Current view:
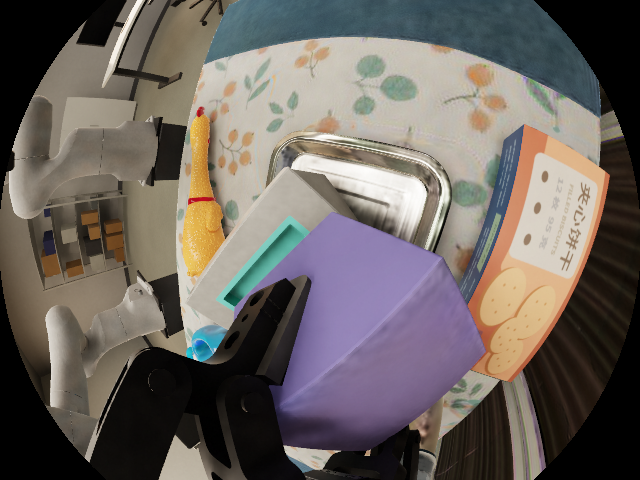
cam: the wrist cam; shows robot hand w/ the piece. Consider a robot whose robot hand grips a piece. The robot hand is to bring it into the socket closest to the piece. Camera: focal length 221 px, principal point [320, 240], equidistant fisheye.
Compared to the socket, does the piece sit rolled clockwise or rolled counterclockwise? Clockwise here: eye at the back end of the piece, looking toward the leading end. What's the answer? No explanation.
Clockwise

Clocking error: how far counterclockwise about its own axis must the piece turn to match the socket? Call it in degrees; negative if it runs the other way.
4.1
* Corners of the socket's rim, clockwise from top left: [286, 220], [362, 282], [301, 343], [223, 299]
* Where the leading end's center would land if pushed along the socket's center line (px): [314, 273]

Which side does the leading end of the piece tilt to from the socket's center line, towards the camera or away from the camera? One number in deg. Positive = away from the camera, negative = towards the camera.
1.4
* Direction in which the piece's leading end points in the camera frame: [-0.30, -0.25, 0.92]
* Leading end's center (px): [327, 299]
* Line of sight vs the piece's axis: 35.6°
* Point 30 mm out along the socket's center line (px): [302, 318]

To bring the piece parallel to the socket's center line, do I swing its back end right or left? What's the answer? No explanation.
Left

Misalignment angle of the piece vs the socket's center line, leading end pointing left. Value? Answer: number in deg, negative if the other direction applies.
4.1
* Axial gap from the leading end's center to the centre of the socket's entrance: 33.1 mm
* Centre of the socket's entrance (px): [294, 292]

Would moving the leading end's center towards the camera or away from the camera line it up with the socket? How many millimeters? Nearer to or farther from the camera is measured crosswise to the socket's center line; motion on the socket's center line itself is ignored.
9.1 mm away

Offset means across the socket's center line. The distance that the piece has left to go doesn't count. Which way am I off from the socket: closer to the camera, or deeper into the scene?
Closer to the camera.
